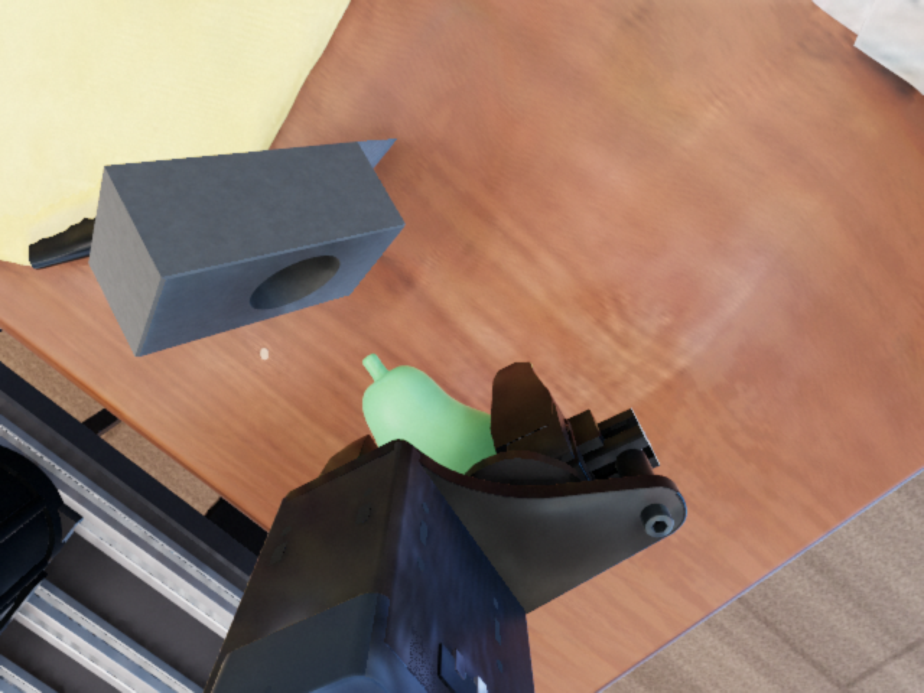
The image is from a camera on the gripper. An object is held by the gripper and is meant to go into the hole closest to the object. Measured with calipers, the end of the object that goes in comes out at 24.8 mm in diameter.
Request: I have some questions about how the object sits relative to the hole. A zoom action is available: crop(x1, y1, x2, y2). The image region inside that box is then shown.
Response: crop(160, 130, 550, 520)
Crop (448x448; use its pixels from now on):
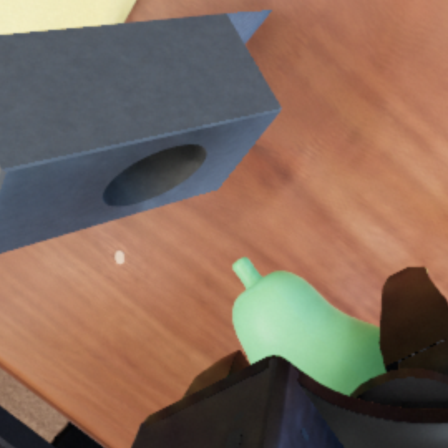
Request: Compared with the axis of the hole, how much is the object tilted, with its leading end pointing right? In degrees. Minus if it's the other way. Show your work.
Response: Leading end at (238, 260)
30 mm back along its center line: (312, 364)
If it were straight, that would be at (300, 372)
The difference has a component of 14.5 px right
At about 4.33 px/mm, that's 14.5 / 4.33 = 3.3 mm
Its back end leans asin(3.3 / 30) = 6° that way, so its leading end points left
Answer: -6
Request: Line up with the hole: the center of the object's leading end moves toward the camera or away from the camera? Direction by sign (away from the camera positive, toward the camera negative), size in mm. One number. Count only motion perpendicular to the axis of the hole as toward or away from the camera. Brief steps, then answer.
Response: Leading end at (238, 260), hole at (155, 176)
Gap along the axis ≈ 28.4 mm
Pushed straight in, it lands at (182, 159)
Its miss has a component of 2.8 px toward the camera
Scale that way ≈ 1.47 px/mm
Offset = 2.8 / 1.47 = 1.9 mm
Answer: 1.9
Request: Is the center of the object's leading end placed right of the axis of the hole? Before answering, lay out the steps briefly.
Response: Leading end at (238, 260), hole at (155, 176)
Gap along the axis ≈ 28.4 mm
Pushed straight in, it lands at (182, 159)
Its miss has a component of 31.1 px right
Scale that way ≈ 4.18 px/mm
Offset = 31.1 / 4.18 = 7.4 mm
Answer: Yes
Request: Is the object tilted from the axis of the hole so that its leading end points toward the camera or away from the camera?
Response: Toward
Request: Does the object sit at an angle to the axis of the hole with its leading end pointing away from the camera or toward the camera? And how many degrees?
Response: Toward, 5°
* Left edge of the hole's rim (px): (104, 202)
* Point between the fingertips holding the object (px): (330, 344)
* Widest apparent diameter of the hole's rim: 114 px
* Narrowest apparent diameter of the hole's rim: 40 px
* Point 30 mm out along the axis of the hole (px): (214, 282)
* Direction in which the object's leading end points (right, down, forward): [-0.58, -0.81, 0.03]
